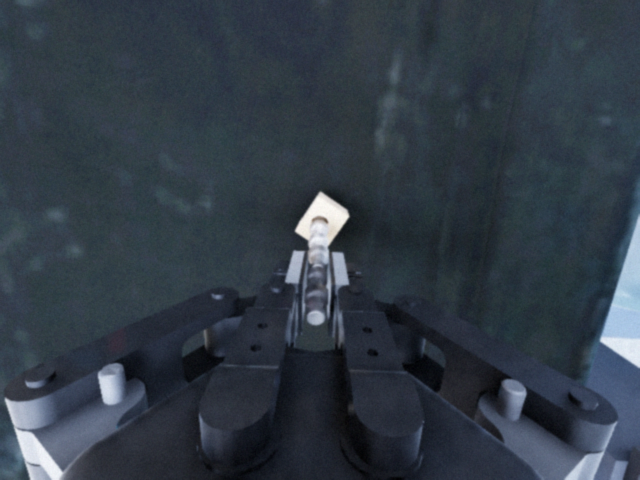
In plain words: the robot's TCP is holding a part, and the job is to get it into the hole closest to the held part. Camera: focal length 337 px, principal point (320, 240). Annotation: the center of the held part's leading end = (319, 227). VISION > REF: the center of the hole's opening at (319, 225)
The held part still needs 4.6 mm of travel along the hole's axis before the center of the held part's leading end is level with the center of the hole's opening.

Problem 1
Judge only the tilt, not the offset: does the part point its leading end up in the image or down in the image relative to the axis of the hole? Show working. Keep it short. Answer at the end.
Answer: Leading end at (319, 227)
50 mm back along its center line: (317, 276)
If it were straight, that would be at (315, 250)
The difference has a component of 27.1 px down in the image
At about 2.1 px/mm, that's 27.1 / 2.1 = 12.9 mm
Its tail end leans asin(12.9 / 50) = 15° that way, so its leading end points up in the image
Answer: up
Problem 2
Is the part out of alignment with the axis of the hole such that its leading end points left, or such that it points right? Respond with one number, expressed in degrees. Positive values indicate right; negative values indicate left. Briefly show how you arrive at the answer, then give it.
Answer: Leading end at (319, 227)
50 mm back along its center line: (317, 276)
If it were straight, that would be at (315, 250)
The difference has a component of 1.2 px right
At about 2.2 px/mm, that's 1.2 / 2.2 = 0.5 mm
Its tail end leans asin(0.5 / 50) = 1° that way, so its leading end points left
Answer: -1
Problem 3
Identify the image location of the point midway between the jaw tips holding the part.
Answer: (317, 277)
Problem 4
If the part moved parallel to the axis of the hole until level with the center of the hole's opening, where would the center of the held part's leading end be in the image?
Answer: (319, 226)
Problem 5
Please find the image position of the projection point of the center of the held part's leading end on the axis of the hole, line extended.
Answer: (319, 227)
